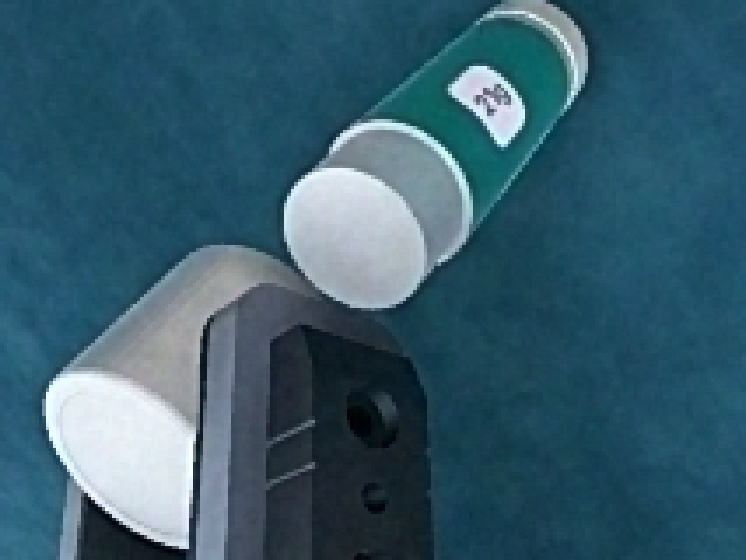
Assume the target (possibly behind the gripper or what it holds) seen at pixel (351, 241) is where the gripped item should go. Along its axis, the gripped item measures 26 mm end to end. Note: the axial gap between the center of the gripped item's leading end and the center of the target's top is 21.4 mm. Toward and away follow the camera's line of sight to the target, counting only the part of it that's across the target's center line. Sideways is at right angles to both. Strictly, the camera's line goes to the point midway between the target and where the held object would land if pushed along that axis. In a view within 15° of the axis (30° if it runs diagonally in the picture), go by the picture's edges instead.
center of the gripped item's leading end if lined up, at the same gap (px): (269, 321)
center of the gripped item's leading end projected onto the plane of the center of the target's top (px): (338, 251)
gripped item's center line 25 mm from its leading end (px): (138, 462)
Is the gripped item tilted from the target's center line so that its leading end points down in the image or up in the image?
up
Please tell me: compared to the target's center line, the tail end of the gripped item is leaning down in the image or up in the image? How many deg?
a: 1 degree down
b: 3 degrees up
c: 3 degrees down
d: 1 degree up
c
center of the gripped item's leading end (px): (256, 331)
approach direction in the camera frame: [0.53, -0.38, 0.76]
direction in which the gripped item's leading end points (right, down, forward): [0.50, -0.44, 0.75]
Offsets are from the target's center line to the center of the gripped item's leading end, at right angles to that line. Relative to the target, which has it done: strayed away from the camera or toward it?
away
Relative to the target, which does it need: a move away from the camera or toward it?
toward
